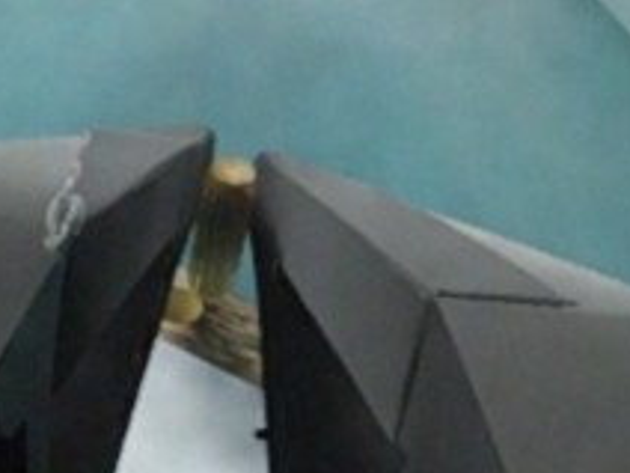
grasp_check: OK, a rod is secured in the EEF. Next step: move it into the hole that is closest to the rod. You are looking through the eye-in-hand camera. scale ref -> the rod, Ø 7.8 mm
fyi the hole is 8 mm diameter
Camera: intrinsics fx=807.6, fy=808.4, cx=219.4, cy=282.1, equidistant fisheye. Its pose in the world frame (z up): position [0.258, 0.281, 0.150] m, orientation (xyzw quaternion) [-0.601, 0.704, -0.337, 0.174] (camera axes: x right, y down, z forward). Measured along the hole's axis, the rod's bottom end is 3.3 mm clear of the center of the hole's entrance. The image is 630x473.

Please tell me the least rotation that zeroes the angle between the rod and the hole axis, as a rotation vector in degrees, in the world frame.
[1, 0, 0]

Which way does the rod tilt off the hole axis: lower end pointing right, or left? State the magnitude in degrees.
Right, 0.7 deg

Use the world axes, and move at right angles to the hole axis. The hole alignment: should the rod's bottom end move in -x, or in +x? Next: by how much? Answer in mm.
0.0 mm

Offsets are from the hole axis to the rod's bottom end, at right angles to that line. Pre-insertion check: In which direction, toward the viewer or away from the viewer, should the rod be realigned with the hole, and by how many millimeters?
Toward the viewer, 1.6 mm

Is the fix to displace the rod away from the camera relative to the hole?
No

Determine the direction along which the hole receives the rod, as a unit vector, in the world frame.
[0.00, 0.00, -1.00]

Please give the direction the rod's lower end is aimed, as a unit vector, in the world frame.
[0.01, -0.02, -1.00]

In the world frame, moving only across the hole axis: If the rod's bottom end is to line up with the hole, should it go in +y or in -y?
+y
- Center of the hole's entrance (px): (176, 305)
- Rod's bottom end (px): (209, 289)
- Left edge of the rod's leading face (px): (186, 285)
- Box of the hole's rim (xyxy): [151, 286, 201, 324]
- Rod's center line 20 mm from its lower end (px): (228, 194)
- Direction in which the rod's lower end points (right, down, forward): [-0.15, 0.68, 0.72]
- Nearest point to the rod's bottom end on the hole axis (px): (179, 291)
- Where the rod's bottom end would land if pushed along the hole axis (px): (206, 303)
